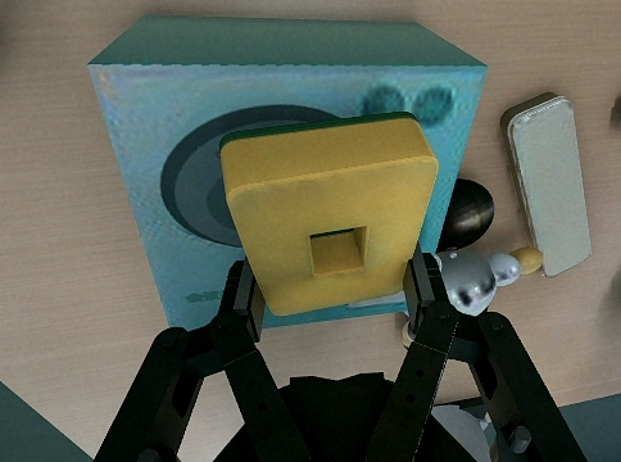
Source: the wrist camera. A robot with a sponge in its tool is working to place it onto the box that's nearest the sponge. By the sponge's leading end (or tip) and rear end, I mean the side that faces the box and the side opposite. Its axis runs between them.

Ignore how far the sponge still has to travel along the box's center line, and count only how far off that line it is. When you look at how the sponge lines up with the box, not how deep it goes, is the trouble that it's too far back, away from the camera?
No
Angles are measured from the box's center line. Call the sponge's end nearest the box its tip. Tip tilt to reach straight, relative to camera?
19° away from the camera.
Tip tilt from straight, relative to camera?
19° toward the camera.
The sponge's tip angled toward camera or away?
toward
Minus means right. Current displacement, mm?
-10.8 mm
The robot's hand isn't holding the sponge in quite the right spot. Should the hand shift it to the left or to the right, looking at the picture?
It should shift it to the left.
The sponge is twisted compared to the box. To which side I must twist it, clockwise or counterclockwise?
Clockwise
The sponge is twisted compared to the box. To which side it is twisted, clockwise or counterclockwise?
Counterclockwise
